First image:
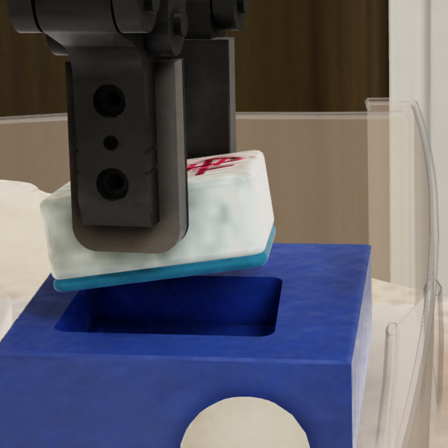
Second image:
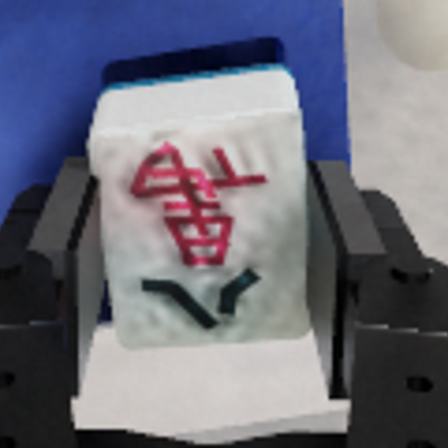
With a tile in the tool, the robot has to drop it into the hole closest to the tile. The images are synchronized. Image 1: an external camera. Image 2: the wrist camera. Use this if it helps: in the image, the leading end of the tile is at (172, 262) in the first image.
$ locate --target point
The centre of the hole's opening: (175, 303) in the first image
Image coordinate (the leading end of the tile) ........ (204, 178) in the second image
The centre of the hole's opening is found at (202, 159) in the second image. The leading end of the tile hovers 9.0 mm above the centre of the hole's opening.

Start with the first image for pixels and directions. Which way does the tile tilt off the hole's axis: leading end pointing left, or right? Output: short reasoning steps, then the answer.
Leading end at (172, 262)
10 mm back along its center line: (164, 216)
If it were straight, that would be at (170, 217)
The difference has a component of 5.8 px left
At about 4.78 px/mm, that's 5.8 / 4.78 = 1.2 mm
Its back end leans asin(1.2 / 10) = 7° that way, so its leading end points right
Answer: Right
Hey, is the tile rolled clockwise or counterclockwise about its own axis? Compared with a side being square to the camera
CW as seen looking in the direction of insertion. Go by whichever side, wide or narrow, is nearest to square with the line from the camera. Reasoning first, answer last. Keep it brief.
Across its leading end, its midline runs from (72, 275) to (276, 249)
Square to the camera, that would run from (68, 280) to (276, 244)
So it's rolled about 12° clockwise
Answer: Clockwise
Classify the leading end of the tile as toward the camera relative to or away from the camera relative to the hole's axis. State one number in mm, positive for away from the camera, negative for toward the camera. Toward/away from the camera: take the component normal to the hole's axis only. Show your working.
The first image: leading end at (172, 262), hole at (175, 303)
The second image: leading end at (204, 178), hole at (202, 159)
Let g be the gap along the axis, d the offset away from the first image's camera, and s the offset to the right in the first image
s ≈ -0.2 mm
In the first image it looks 8.6 mm out along the axis: 0.94 g + 0.35 d = 8.6
In the second image it looks -0.5 mm across the axis (right is positive): -1.0 d - 0.03 s = -0.5
Solving: g = 9.0 mm, d = 0.5 mm
Answer: +0.5
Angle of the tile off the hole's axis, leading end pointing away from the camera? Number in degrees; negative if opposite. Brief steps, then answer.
If it were straight, the tile would be seen about 71° from end-on
It's seen about 79° from end-on
Its back end leans 79 - 71 = 8° away from the camera, so its leading end points toward the camera
Answer: -8
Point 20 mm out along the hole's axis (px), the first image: (171, 213)
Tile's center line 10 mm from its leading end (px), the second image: (204, 209)
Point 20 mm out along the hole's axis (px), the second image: (213, 201)
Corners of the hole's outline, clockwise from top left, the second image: (97, 55), (284, 35), (298, 256), (123, 278)
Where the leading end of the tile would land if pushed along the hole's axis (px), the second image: (199, 161)
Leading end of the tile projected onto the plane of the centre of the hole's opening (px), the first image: (174, 302)
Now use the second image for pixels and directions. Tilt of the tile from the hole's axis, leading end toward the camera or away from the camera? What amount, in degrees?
7 degrees toward
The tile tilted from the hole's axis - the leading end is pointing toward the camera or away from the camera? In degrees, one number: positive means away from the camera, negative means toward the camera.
-7
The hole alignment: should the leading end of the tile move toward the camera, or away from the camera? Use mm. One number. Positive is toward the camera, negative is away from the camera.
+0.2
